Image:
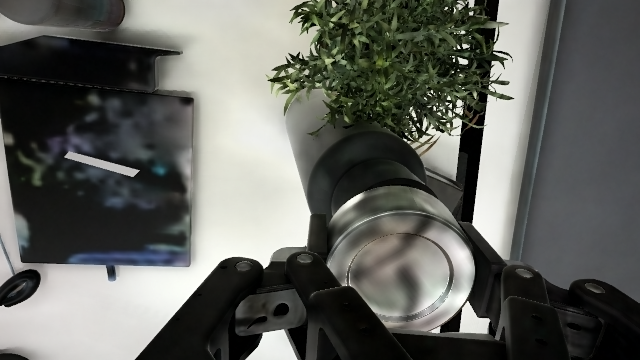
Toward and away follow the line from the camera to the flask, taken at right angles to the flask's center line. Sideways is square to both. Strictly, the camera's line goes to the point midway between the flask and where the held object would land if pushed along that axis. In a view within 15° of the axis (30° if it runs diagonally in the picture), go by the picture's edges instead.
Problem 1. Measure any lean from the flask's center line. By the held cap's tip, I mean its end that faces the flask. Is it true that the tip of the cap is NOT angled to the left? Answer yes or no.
yes

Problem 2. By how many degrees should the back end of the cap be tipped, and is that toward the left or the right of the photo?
8.9°, toward the right.

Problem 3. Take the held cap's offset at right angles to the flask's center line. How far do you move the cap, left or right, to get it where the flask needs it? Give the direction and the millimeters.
6.3 mm right

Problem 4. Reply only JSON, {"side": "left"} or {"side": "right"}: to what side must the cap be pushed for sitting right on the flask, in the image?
{"side": "right"}

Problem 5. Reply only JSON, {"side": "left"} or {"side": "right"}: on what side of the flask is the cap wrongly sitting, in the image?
{"side": "left"}
